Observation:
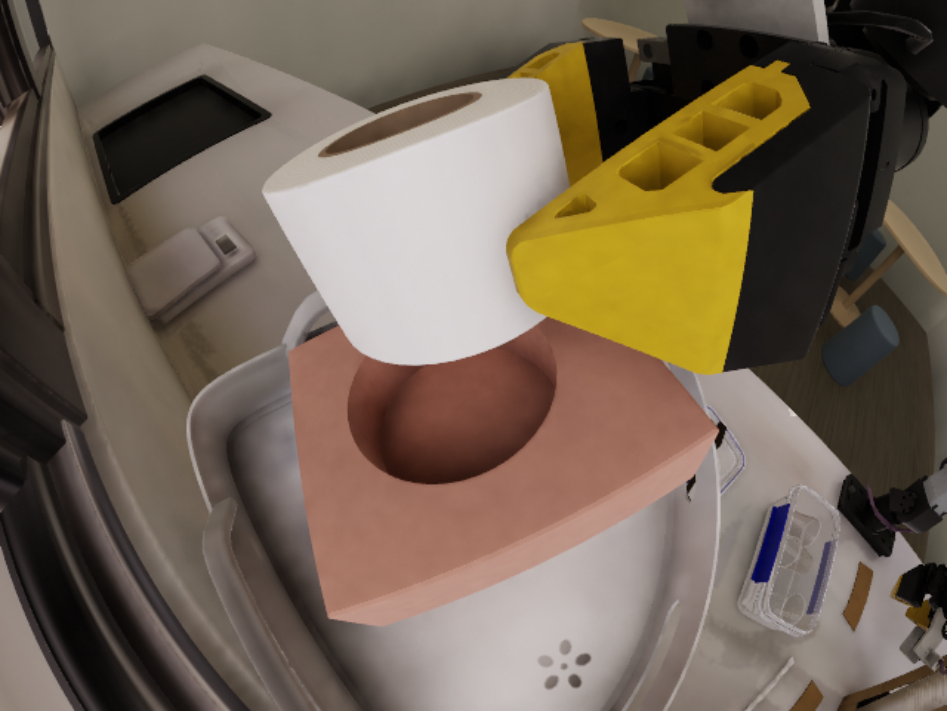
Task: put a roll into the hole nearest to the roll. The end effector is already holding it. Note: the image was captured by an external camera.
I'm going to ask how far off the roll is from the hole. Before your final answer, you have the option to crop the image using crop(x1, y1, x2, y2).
crop(140, 0, 720, 580)
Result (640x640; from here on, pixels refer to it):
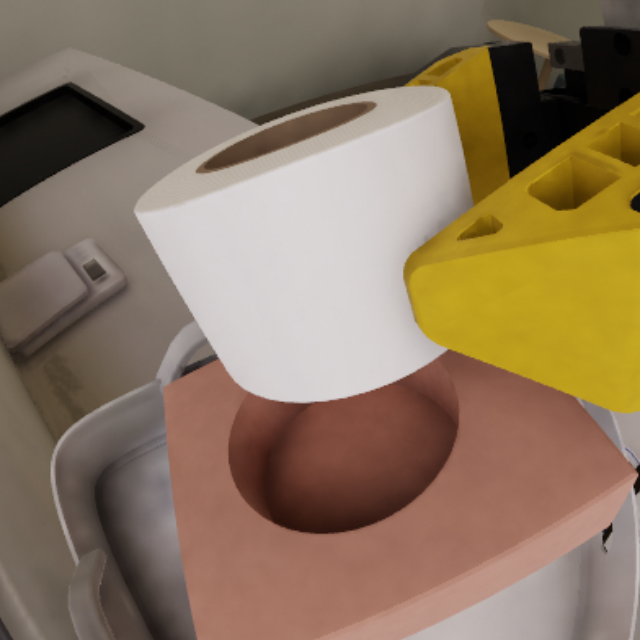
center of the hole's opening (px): (336, 419)
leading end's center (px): (349, 302)
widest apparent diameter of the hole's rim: 240 px
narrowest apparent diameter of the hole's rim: 190 px
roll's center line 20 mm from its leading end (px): (320, 227)
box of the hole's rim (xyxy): [228, 332, 459, 534]
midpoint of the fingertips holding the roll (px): (359, 233)
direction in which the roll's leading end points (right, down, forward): [0.28, 0.69, 0.67]
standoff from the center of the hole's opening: 28.1 mm
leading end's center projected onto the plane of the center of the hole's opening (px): (376, 379)
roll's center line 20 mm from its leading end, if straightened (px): (323, 231)
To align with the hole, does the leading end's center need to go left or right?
left
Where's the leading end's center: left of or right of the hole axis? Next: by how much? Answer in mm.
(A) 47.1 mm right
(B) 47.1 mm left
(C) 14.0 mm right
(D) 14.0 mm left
C
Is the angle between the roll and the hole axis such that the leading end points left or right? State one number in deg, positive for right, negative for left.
0.2
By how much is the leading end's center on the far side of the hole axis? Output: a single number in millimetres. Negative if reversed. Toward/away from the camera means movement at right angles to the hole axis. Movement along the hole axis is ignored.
7.7
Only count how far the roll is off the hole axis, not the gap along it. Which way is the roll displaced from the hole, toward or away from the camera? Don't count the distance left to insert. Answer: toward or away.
away
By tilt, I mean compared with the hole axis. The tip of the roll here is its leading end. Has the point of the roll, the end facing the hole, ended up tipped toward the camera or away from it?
Toward the camera
